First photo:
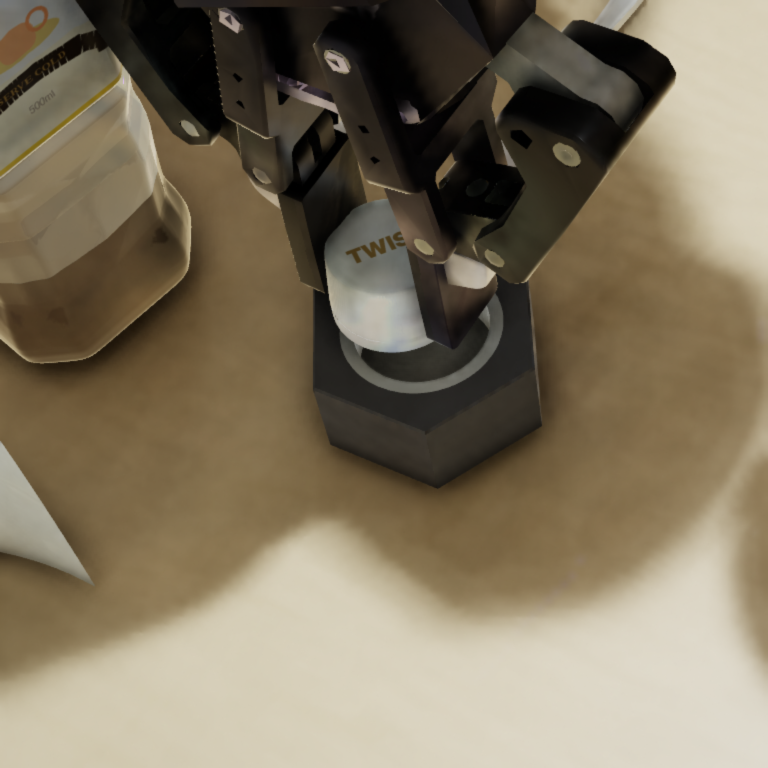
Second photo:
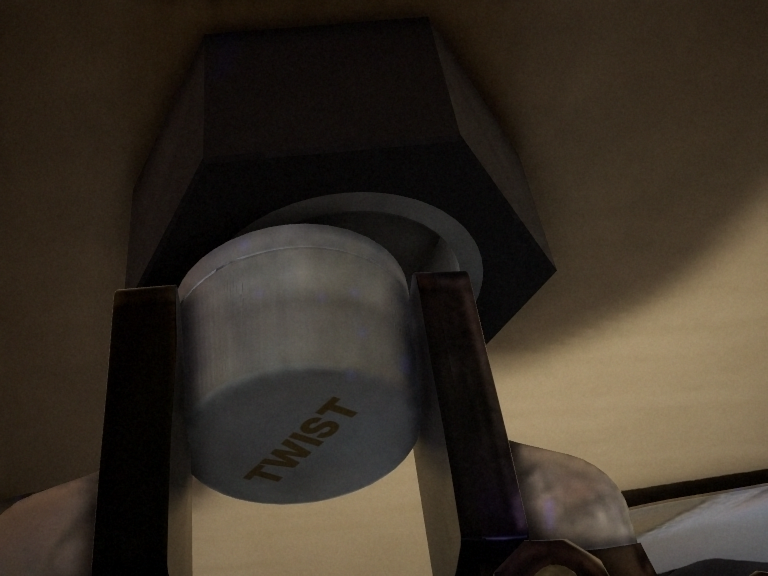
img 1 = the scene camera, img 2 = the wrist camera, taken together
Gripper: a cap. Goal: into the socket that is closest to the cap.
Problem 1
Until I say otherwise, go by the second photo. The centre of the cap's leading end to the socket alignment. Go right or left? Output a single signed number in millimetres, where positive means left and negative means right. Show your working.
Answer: Leading end at x=291, y=309, socket at x=343, y=295
Gap along the axis ≈ 3.6 mm
Pushed straight in, it lands at x=290, y=289
Its miss has a component of 52.4 px left
Scale that way ≈ 7.21 px/mm
Offset = 52.4 / 7.21 = 7.3 mm
Answer: -7.3
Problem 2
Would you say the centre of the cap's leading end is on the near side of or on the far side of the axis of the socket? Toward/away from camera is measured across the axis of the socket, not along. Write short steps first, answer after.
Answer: The second photo: leading end at x=291, y=309, socket at x=343, y=295
The first photo: leading end at x=397, y=300, socket at x=421, y=325
Let g be the gap along the axis, d the offset away from the second photo's camera, and s the offset to the right in the second photo
s ≈ -7.3 mm
In the second photo it looks 1.0 mm out along the axis: 0.76 g + 0.65 d + 0.02 s = 1.0
In the first photo it looks 7.2 mm out along the axis: 0.58 g - 0.64 d - 0.51 s = 7.2
Solving: g = 3.5 mm, d = -2.3 mm
Answer: near side
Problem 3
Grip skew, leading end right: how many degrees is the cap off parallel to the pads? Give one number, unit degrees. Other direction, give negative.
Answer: 0
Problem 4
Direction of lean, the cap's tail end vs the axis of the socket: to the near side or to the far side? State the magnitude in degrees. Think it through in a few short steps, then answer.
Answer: If it were straight, the cap would be seen about 50° from end-on
It's seen about 48° from end-on
Its tail end leans 50 - 48 = 2° to the near side, so its leading end points to the far side
Answer: near side, 2 degrees
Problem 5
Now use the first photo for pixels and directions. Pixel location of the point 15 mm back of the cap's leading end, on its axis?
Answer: x=390, y=261
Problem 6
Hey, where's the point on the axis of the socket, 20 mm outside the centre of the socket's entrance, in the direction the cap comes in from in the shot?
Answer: x=410, y=277
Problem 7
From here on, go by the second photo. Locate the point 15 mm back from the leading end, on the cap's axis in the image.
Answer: x=299, y=398
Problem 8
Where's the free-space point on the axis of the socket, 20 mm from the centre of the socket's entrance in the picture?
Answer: x=358, y=414
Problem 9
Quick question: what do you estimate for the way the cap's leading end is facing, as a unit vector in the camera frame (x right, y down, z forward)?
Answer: [-0.13, -0.72, 0.68]
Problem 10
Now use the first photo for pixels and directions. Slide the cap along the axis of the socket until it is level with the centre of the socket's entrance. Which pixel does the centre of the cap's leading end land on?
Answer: x=399, y=308
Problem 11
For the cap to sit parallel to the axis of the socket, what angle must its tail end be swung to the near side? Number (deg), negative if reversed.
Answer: 1
